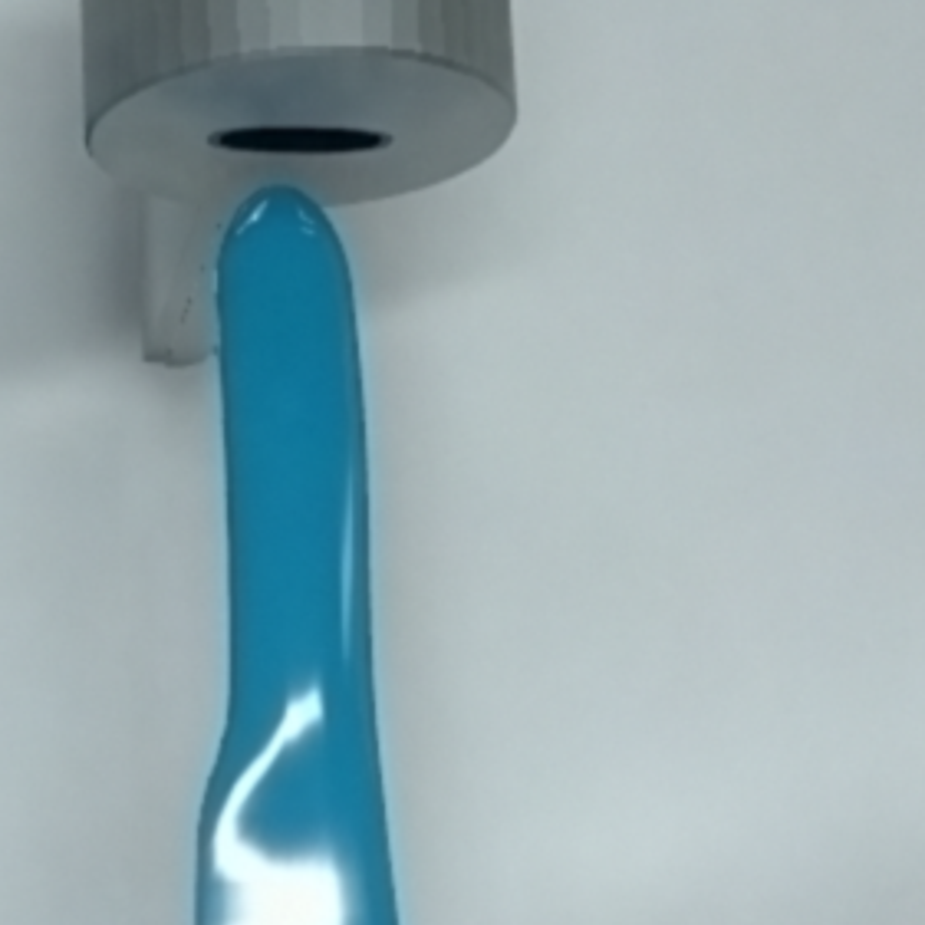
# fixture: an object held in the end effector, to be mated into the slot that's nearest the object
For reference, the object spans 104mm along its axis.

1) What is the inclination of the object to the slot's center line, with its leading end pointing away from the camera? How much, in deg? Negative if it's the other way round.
2
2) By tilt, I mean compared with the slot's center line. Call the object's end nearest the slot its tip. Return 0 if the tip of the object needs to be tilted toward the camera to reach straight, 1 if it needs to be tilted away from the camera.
0
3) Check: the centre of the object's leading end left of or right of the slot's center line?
Left
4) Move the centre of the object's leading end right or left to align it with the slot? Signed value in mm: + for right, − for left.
2.0
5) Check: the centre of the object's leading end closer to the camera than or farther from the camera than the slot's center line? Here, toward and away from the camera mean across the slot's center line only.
Farther
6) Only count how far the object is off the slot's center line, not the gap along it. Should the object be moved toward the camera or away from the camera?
toward the camera
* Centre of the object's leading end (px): x=278, y=189
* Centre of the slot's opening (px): x=300, y=140
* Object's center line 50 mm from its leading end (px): x=306, y=772
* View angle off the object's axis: 69 degrees
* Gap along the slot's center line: 2.5 mm
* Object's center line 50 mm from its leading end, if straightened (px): x=306, y=773
